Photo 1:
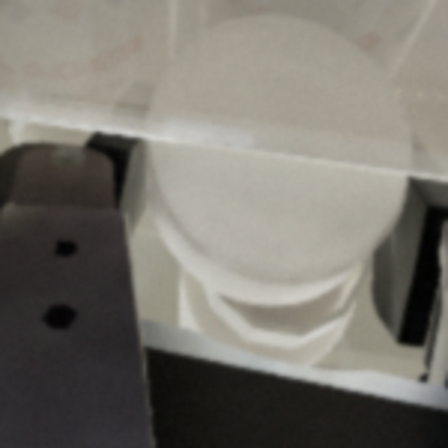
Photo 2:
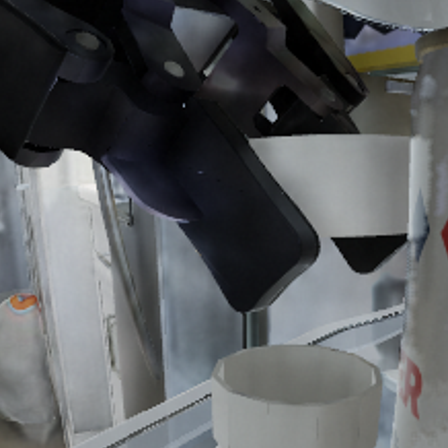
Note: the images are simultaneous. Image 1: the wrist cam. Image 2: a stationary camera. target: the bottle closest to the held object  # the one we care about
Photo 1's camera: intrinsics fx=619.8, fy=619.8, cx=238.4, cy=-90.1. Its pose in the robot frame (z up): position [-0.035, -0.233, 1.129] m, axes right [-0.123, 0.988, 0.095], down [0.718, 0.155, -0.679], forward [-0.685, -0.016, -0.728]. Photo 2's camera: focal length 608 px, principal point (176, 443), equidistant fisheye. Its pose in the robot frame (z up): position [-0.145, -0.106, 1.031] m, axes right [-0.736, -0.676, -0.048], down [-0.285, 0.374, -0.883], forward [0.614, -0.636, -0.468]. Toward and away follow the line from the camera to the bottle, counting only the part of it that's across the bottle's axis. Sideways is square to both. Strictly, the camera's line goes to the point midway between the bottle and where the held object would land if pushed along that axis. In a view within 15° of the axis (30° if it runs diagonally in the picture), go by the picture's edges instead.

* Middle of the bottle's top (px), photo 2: (297, 370)

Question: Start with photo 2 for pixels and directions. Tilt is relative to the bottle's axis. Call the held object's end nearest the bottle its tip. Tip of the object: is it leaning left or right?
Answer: Right.

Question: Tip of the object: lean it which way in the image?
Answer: Left

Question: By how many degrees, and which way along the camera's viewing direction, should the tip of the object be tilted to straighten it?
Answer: 2° away from the camera

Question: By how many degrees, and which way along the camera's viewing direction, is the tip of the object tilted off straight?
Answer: 2° toward the camera
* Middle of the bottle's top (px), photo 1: (285, 232)
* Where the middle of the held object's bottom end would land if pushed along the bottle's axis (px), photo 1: (248, 219)
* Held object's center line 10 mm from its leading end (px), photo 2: (323, 179)
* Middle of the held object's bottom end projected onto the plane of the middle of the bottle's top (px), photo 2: (322, 361)
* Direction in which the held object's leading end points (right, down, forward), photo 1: [-0.09, 0.63, 0.77]
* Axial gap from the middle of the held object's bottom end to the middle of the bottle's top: 31.2 mm
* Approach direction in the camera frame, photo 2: [0.05, 0.88, 0.47]
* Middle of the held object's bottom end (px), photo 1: (266, 165)
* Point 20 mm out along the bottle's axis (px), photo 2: (299, 281)
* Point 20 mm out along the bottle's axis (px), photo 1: (300, 201)

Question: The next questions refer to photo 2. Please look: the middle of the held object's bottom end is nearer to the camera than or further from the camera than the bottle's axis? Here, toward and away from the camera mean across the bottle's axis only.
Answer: Further

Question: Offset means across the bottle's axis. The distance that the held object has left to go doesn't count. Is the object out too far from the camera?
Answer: Yes
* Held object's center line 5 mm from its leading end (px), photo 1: (270, 157)
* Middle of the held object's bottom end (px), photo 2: (326, 225)
